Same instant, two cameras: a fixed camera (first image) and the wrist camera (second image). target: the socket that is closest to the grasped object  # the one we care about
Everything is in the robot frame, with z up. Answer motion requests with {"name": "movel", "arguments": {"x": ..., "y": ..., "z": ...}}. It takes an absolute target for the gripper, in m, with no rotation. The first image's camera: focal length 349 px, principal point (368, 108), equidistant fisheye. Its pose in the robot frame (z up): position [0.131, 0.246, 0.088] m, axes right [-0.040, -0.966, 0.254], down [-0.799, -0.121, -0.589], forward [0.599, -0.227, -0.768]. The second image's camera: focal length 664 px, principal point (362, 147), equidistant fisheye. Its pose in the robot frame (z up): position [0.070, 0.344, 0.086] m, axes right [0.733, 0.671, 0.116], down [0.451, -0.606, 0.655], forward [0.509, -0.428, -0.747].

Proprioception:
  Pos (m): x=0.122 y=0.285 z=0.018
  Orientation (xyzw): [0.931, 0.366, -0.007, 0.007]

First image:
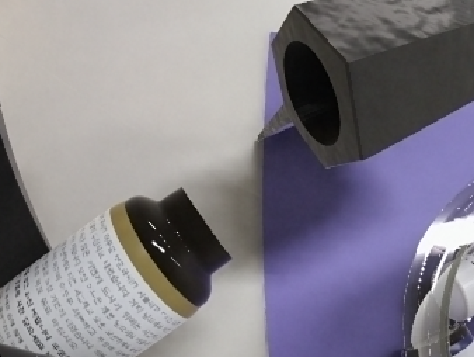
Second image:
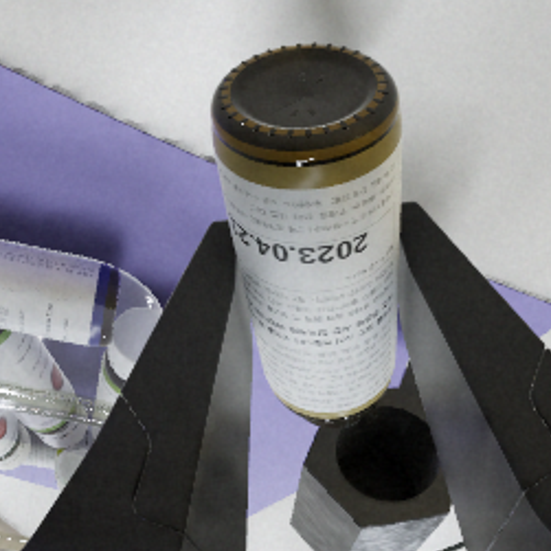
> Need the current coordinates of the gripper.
x=0.122 y=0.285 z=0.018
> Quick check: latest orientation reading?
[0.931, 0.366, -0.007, 0.007]
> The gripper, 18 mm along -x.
{"name": "movel", "arguments": {"x": 0.104, "y": 0.285, "z": 0.018}}
